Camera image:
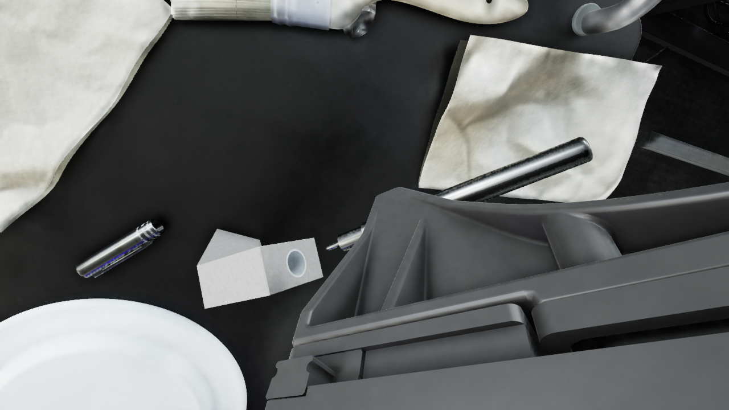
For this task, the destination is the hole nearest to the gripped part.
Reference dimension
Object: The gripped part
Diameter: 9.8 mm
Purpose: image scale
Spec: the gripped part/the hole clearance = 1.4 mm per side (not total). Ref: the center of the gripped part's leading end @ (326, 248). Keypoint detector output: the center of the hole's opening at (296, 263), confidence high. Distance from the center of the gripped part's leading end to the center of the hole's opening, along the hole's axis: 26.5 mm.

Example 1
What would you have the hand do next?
Tilt the gripped part's back end 5 degrees toward the bottom of the picture and 4 degrees toward the viewer, pivoting on its leading end. Shift the gripped part 3 mm toward the bottom of the picture and 8 mm away from the viewer. Then slide it straight in.
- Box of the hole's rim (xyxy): [287, 250, 305, 275]
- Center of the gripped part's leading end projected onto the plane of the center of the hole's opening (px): (283, 260)
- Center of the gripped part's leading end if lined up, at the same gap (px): (338, 252)
